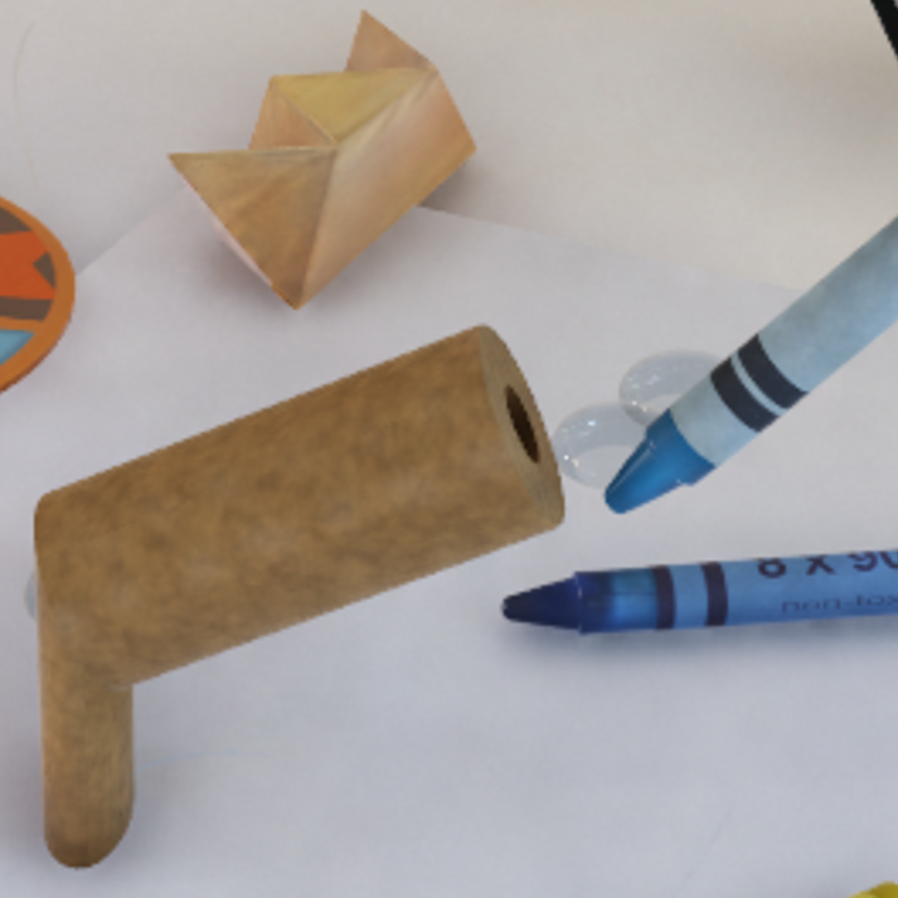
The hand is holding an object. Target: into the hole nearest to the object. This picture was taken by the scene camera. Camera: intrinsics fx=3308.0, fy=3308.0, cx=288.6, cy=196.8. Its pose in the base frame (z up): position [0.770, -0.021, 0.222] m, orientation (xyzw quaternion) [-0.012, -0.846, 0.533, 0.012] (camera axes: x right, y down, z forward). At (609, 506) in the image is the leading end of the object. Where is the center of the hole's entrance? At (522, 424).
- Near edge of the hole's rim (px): (513, 426)
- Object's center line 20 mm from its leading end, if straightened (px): (789, 439)
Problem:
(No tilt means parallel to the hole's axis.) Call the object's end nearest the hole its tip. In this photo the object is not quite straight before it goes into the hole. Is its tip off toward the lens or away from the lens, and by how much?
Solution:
Away from the lens, 11°
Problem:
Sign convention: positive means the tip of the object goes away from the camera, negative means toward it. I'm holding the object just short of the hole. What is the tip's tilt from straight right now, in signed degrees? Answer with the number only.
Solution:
11
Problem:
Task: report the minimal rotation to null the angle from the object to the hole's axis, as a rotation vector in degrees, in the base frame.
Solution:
[-2, -21, 0]
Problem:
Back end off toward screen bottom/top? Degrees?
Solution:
Toward screen top, 18°
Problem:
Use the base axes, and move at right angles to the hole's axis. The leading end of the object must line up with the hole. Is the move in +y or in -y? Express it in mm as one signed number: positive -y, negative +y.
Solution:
+3
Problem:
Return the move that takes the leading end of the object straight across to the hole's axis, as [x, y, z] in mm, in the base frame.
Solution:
[4.8, -2.7, 10.2]
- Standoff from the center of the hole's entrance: 5 mm
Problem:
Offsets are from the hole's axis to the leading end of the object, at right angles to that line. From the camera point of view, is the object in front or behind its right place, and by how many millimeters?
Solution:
Behind, 3 mm
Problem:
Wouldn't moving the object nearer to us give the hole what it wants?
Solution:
Yes
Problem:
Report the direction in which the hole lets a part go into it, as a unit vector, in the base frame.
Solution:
[0.89, -0.09, -0.44]
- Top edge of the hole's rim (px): (507, 384)
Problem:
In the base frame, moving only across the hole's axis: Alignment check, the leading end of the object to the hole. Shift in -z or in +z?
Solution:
+z
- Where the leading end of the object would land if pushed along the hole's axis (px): (566, 522)
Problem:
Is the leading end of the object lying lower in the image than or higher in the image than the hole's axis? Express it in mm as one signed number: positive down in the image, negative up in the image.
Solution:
+11
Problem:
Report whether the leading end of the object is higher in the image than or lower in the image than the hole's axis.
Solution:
Lower
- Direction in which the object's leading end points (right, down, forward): [-0.69, 0.63, 0.36]
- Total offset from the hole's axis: 12 mm
